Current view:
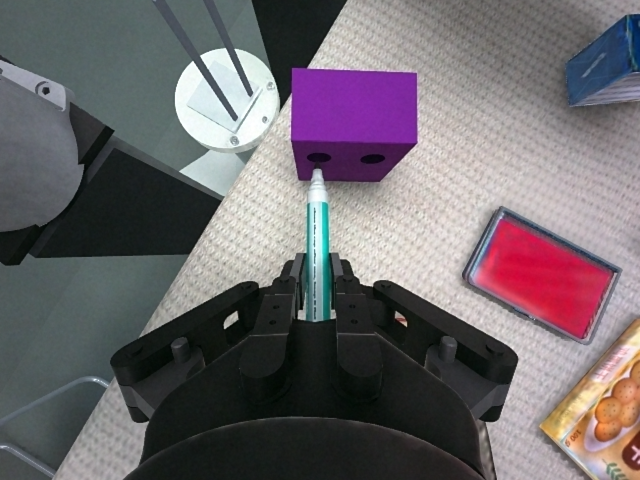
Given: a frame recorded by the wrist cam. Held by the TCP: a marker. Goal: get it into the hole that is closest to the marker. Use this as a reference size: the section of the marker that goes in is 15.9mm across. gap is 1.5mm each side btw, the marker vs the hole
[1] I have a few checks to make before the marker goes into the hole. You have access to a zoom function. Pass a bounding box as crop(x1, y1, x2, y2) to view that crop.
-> crop(260, 140, 360, 240)
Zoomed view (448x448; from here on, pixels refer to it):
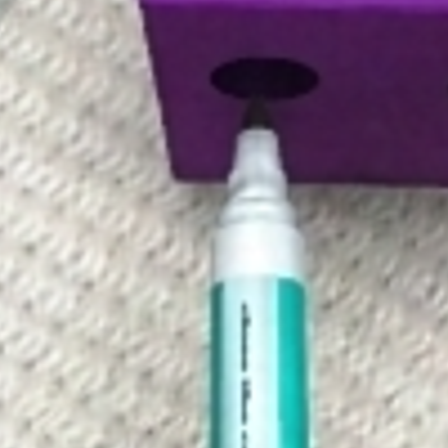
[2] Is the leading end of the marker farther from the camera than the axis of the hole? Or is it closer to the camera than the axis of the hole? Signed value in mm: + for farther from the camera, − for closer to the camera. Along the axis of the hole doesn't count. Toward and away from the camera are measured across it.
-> 4
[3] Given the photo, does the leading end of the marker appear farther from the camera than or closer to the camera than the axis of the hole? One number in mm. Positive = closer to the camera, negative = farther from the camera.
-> -4
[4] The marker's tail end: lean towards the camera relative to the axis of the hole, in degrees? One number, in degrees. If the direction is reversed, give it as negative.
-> 11
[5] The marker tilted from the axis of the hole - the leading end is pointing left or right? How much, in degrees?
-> left, 1°
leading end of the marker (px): (257, 99)
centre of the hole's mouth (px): (264, 80)
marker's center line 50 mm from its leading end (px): (258, 372)
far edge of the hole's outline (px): (264, 101)
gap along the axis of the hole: 2 mm
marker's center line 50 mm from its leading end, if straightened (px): (253, 384)
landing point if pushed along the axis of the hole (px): (257, 89)
